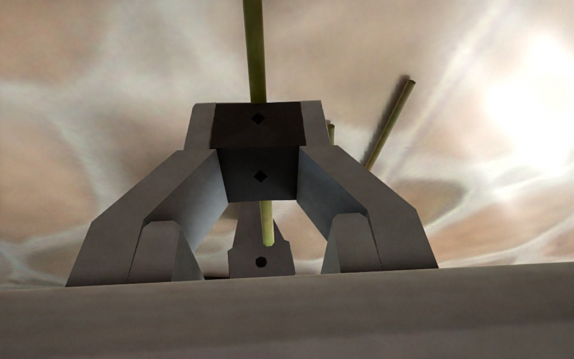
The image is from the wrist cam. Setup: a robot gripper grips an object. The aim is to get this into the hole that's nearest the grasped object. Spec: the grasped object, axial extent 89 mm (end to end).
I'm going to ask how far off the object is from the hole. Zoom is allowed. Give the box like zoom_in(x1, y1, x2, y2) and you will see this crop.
zoom_in(200, 190, 340, 330)
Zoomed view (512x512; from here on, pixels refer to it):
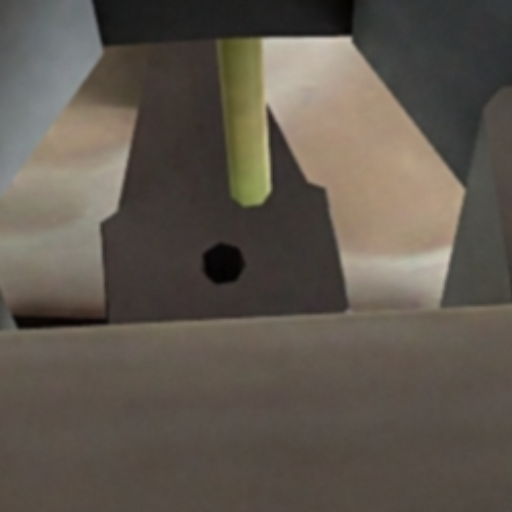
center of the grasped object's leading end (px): (250, 189)
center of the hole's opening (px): (222, 263)
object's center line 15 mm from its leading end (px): (244, 93)
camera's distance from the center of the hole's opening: 13.6 cm
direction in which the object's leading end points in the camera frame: [0.00, 0.71, 0.71]
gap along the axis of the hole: 21.0 mm
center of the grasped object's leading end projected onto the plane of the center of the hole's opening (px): (254, 284)
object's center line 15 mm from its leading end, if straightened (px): (246, 104)
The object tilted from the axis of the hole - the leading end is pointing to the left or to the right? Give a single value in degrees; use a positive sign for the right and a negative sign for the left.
1
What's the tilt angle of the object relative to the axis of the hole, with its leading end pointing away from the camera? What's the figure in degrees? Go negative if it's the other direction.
-5
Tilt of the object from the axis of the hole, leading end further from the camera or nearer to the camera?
nearer
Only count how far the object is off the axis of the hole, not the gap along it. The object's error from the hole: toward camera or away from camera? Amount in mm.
Toward camera, 2.8 mm.
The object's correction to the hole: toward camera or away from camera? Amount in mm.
Away from camera, 2.8 mm.
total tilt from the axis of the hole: 5°
